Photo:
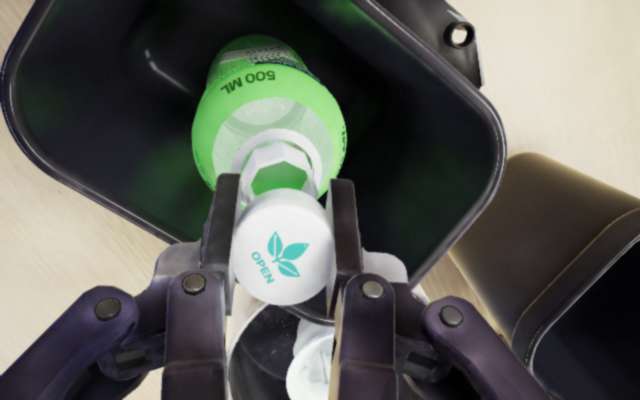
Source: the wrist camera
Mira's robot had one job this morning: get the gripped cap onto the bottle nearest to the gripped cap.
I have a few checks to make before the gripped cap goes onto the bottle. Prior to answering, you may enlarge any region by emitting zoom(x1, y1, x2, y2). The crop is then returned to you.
zoom(180, 110, 400, 330)
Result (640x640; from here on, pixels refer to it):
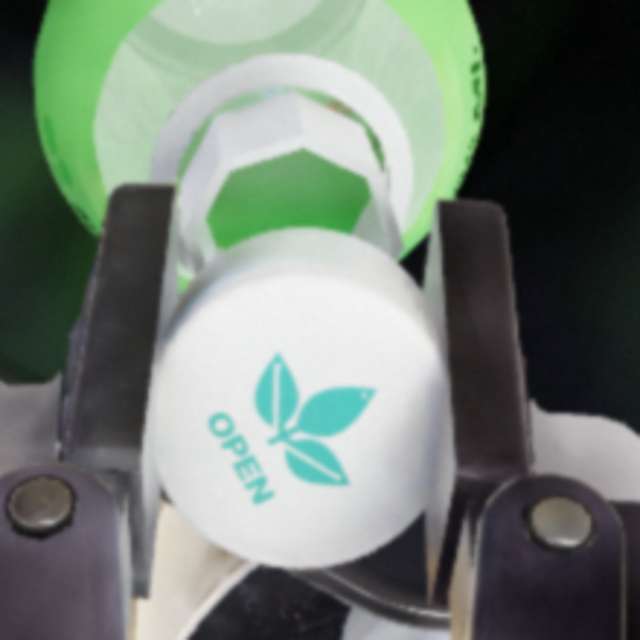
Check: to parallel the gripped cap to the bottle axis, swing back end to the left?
no
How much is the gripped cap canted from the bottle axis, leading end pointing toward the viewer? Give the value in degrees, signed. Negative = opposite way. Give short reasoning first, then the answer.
Leading end at (302, 361)
20 mm back along its center line: (302, 424)
If it were straight, that would be at (319, 454)
The difference has a component of 31.1 px toward the viewer
At about 9.27 px/mm, that's 31.1 / 9.27 = 3.4 mm
Its back end leans asin(3.4 / 20) = 10° that way, so its leading end points away from the viewer
Final answer: -10
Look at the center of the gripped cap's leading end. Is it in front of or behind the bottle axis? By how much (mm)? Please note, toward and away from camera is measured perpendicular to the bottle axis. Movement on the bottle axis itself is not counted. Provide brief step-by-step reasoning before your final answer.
Leading end at (302, 361), bottle at (294, 241)
Gap along the axis ≈ 8.4 mm
Pushed straight on, it lands at (296, 329)
Its miss has a component of 86.5 px away from the viewer
Scale that way ≈ 8.25 px/mm
Offset = 86.5 / 8.25 = 10.5 mm
Final answer: behind, 10.5 mm
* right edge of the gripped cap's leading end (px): (438, 335)
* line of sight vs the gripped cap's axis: 17°
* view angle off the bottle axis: 22°
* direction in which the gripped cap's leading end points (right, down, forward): [-0.07, -0.23, 0.97]
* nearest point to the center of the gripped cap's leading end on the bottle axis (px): (301, 270)
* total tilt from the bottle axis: 10°
